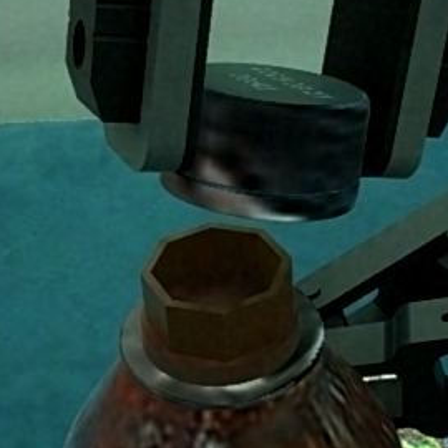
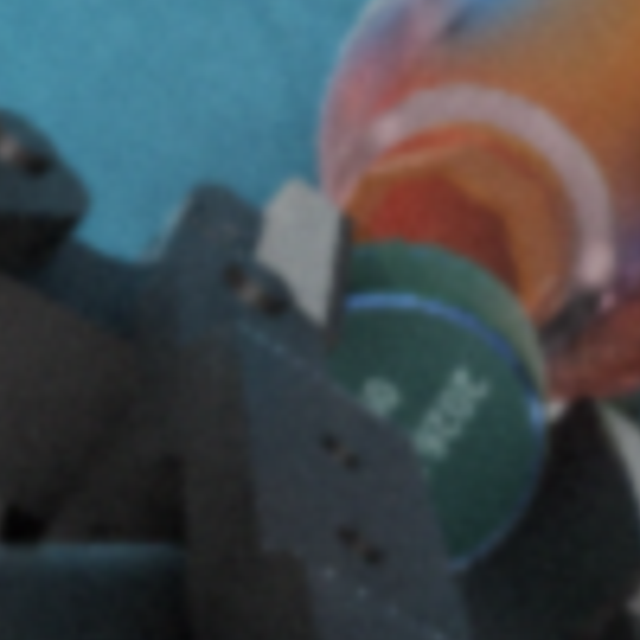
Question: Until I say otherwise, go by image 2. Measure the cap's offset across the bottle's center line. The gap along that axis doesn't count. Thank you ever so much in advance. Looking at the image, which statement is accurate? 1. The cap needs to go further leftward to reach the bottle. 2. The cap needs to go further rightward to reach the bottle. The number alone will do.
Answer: 1

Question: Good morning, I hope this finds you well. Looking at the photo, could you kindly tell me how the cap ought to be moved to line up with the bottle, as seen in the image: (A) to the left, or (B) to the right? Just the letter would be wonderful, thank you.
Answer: A

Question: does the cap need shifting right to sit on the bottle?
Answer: no

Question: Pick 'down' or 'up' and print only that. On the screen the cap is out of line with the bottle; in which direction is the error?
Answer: down

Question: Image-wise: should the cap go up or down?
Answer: Up

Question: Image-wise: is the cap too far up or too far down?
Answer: Too far down

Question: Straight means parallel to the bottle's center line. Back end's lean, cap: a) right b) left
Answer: a

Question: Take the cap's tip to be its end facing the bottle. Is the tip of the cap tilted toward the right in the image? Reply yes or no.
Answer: no
